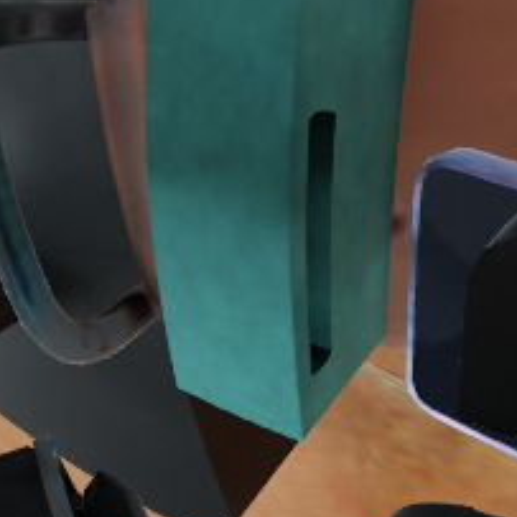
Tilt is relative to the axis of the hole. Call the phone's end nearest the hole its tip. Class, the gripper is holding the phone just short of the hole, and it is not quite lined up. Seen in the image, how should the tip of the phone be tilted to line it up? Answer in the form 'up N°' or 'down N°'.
down 8°

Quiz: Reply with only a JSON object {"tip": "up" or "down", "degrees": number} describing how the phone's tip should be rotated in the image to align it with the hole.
{"tip": "down", "degrees": 8}

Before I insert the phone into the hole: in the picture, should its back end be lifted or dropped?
Lifted

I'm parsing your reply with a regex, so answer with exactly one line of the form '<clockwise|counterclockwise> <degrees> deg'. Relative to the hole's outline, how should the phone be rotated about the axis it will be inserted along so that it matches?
clockwise 2 deg

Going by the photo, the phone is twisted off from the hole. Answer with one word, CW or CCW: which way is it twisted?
CCW

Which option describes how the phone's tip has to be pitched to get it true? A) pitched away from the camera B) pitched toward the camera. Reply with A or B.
B

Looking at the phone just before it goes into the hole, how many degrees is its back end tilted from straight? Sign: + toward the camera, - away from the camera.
+13°

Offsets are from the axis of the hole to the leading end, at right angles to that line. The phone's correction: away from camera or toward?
Toward the camera.
